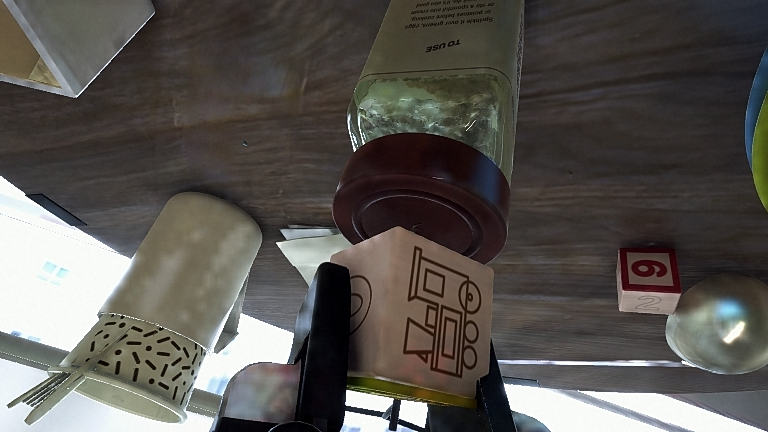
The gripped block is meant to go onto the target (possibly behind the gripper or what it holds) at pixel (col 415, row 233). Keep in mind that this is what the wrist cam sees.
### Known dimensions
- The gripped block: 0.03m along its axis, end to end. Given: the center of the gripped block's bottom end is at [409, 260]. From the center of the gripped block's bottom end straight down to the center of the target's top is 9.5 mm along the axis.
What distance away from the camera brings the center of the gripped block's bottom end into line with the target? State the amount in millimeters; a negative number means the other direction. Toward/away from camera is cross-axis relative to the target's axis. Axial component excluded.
2.7
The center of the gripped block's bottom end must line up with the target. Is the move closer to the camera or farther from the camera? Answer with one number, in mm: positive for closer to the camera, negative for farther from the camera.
-2.7
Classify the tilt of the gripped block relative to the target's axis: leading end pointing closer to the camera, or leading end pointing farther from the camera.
Closer
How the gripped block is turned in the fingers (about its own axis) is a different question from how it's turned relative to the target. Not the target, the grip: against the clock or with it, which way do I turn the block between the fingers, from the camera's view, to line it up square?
against
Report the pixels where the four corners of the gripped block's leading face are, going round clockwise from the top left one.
[328, 254], [397, 223], [498, 267], [417, 287]
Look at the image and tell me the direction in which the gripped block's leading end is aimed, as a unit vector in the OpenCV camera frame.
[0.16, -0.89, 0.42]
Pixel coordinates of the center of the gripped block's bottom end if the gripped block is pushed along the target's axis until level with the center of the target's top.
[416, 227]
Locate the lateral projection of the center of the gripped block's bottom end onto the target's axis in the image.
[408, 266]
